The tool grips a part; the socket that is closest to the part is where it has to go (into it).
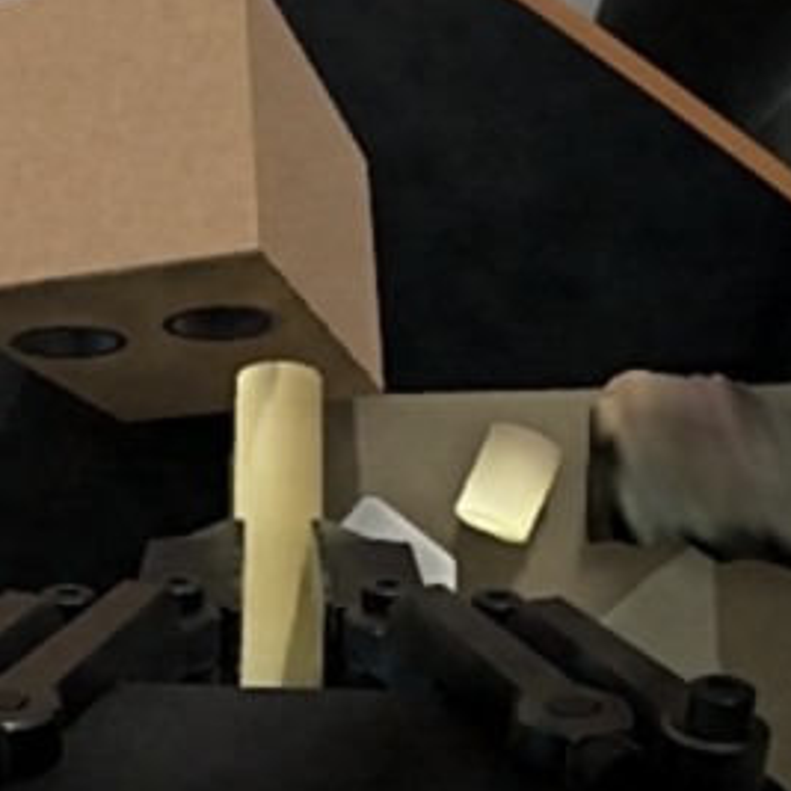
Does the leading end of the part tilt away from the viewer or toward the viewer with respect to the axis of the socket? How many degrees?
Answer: away, 7°
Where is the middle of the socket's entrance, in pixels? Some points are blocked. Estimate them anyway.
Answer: (223, 323)
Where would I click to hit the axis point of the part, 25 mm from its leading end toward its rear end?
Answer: (277, 522)
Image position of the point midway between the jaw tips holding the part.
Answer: (277, 532)
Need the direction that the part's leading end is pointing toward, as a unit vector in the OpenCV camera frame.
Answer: [0.04, -0.91, 0.40]
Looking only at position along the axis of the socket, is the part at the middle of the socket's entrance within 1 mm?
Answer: no
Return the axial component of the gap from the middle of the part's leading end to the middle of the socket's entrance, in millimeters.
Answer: 9.6 mm
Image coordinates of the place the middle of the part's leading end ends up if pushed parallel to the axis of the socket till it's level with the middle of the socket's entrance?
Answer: (276, 322)
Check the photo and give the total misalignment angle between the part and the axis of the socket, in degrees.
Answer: 8°
